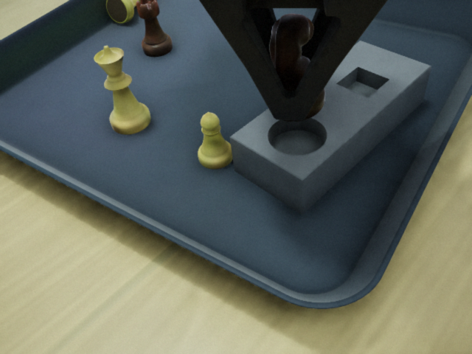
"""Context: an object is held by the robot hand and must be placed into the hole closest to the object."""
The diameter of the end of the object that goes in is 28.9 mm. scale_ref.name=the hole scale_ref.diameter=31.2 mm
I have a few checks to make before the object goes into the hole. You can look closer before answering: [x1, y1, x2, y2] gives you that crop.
[190, 0, 420, 230]
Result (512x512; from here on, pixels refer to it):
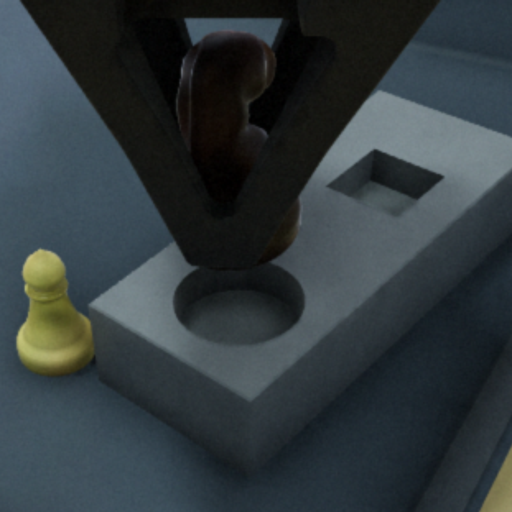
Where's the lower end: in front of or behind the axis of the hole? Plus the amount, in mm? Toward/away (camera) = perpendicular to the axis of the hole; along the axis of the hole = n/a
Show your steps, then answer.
Lower end at (238, 229), hole at (238, 299)
Gap along the axis ≈ 18.8 mm
Pushed straight in, it lands at (238, 291)
Its miss has a component of 8.0 px away from the viewer
Scale that way ≈ 2.77 px/mm
Offset = 8.0 / 2.77 = 2.9 mm
So: 2.9 mm behind
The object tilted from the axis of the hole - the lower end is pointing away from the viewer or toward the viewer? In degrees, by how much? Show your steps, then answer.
If it were straight, the object would be seen about 52° from end-on
It's seen about 48° from end-on
Its rear end leans 52 - 48 = 4° toward the viewer, so its lower end points away from the viewer
So: 4 degrees away
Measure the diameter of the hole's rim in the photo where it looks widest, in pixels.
132
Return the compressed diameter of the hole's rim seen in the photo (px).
87
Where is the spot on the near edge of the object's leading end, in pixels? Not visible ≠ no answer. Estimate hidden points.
(238, 272)
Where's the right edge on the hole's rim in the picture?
(305, 299)
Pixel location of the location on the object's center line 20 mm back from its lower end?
(227, 159)
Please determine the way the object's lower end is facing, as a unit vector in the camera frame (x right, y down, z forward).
[0.22, 0.62, 0.75]
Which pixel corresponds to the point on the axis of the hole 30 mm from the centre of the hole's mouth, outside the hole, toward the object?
(238, 196)
